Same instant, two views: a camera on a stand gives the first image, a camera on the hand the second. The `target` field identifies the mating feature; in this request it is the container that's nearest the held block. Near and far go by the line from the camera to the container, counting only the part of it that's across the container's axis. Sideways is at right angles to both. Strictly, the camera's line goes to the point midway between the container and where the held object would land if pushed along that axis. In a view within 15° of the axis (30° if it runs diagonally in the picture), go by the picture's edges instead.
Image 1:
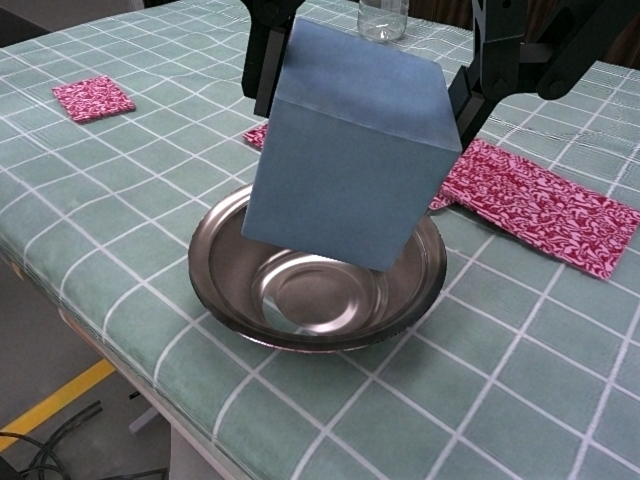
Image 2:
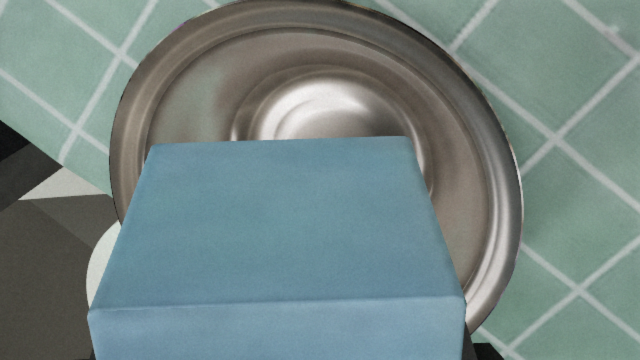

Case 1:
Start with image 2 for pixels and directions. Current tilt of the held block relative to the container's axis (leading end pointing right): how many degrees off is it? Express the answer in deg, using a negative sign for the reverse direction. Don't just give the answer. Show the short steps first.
Leading end at [285, 251]
30 mm back along its center line: [284, 319]
If it were straight, that would be at [251, 312]
The difference has a component of 32.2 px right
At about 4.05 px/mm, that's 32.2 / 4.05 = 8.0 mm
Its tail end leans asin(8.0 / 30) = 15° that way, so its leading end points left
Answer: -15

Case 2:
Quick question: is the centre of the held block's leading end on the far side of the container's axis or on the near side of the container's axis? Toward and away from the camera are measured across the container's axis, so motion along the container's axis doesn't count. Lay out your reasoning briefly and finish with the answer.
Image 2: leading end at [285, 251], container at [303, 211]
Image 1: leading end at [321, 203], container at [317, 243]
Let g be the gap along the axis, d the offset away from image 2's camera, and s the offset to the right in image 2
s ≈ 1.3 mm
In image 2 it looks 12.3 mm out along the axis: 0.52 g + 0.85 d = 12.3
In image 1 it looks 19.6 mm out along the axis: 0.74 g - 0.58 d - 0.34 s = 19.6
Solving: g = 26.0 mm, d = -1.4 mm
Answer: Near side
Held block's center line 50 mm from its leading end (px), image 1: [354, 117]
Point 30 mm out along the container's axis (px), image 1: [317, 197]
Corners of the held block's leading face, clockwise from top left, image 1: [264, 144], [384, 177], [389, 274], [238, 237]
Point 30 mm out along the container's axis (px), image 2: [275, 259]
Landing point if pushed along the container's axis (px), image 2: [308, 209]
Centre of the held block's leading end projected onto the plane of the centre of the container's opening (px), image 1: [320, 242]

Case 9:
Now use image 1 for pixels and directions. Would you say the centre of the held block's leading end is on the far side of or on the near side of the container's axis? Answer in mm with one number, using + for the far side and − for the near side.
0.6
